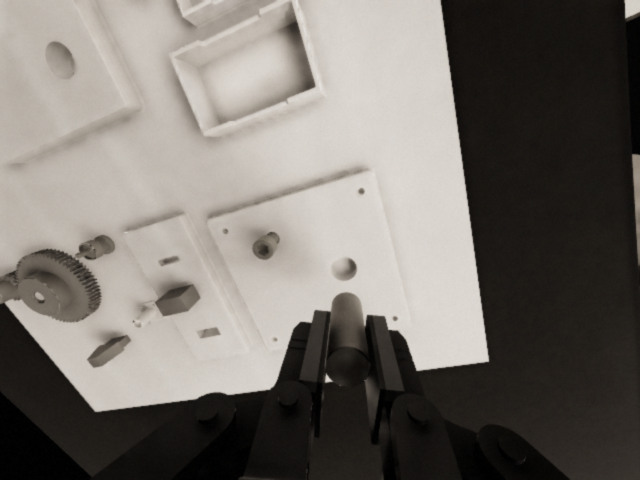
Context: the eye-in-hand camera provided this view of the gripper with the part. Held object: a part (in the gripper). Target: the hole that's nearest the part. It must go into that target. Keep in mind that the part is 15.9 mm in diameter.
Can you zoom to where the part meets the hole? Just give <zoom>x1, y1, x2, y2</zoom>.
<zoom>240, 230, 430, 420</zoom>
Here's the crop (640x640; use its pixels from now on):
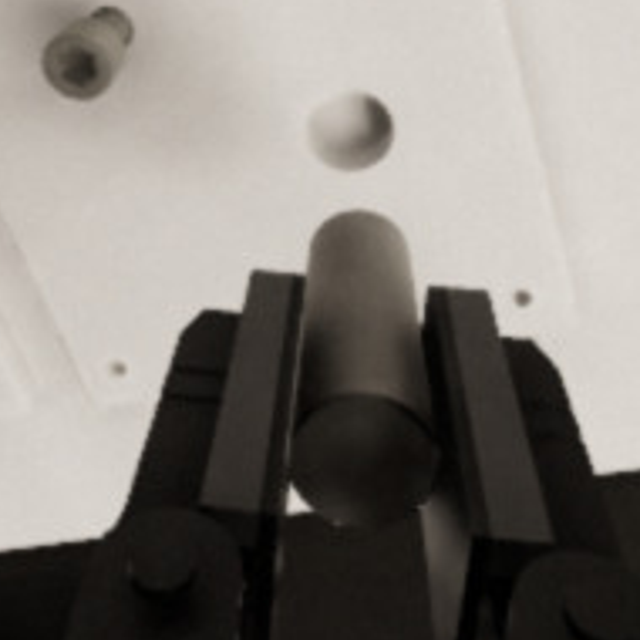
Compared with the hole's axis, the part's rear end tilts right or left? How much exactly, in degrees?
1° right
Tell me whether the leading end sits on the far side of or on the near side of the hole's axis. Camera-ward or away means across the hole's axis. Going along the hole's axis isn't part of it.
far side
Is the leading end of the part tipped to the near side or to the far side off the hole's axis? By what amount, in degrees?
10° to the far side
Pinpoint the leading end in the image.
[359, 255]
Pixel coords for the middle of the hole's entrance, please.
[347, 131]
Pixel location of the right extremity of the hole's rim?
[393, 135]
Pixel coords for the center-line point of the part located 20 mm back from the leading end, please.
[359, 320]
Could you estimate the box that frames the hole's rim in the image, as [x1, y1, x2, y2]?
[303, 91, 393, 170]
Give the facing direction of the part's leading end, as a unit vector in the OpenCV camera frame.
[0.09, -0.19, 0.98]
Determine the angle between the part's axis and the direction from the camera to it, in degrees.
25
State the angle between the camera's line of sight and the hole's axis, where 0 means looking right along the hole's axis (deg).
28
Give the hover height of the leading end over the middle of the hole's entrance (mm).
33
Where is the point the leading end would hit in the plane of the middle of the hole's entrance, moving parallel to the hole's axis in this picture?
[363, 153]
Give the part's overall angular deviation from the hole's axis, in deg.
11
